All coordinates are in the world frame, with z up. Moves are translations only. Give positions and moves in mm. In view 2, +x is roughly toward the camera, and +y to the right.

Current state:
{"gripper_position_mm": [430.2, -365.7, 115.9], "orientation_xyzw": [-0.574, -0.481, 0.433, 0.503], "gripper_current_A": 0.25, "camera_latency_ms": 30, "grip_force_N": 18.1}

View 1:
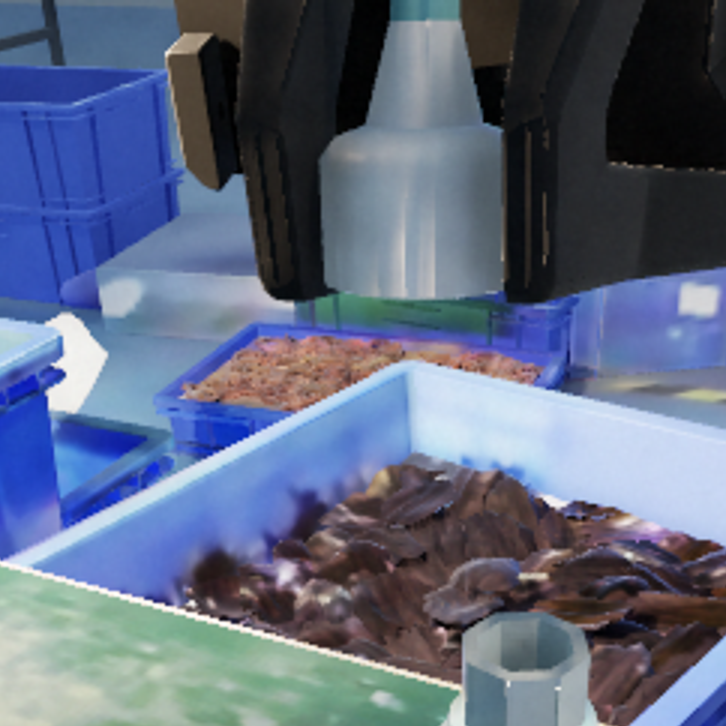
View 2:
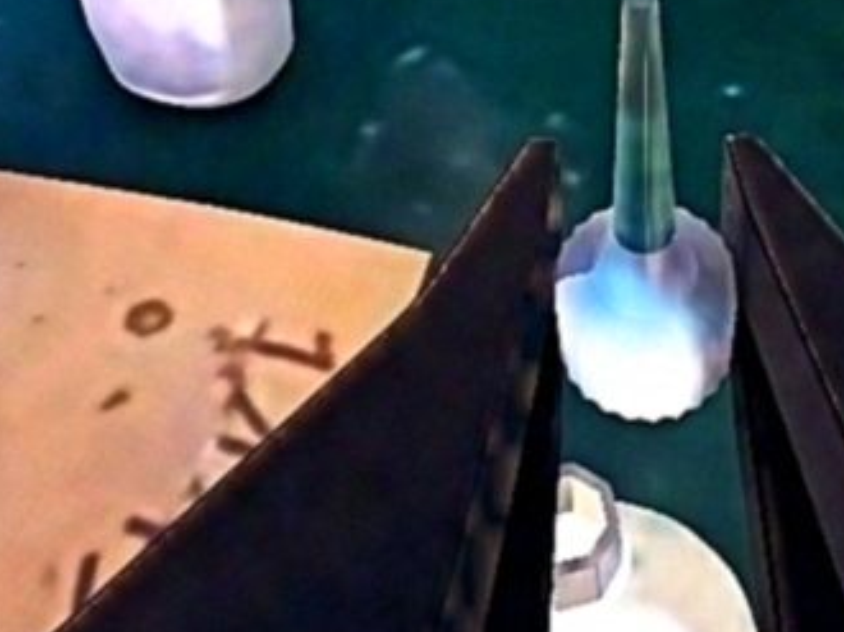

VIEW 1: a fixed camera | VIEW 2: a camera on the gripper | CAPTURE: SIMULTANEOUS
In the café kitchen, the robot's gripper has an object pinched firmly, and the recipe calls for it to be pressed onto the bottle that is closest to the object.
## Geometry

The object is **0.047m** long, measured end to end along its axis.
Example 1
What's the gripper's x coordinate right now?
430.2

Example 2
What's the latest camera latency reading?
30 ms

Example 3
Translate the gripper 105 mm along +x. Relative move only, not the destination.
[105.0, 0.0, 0.0]

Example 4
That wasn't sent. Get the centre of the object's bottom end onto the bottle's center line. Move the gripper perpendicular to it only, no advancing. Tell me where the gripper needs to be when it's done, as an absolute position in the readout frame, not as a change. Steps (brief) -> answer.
Now at [430.2, -365.7, 115.9]
Move by [-2.1, -9.2, 0.0]
x: 430.2 - 2.1 = 428.1
y: -365.7 - 9.2 = -374.9
z: 115.9 + 0.0 = 115.9
Answer: [428.1, -374.9, 115.9]
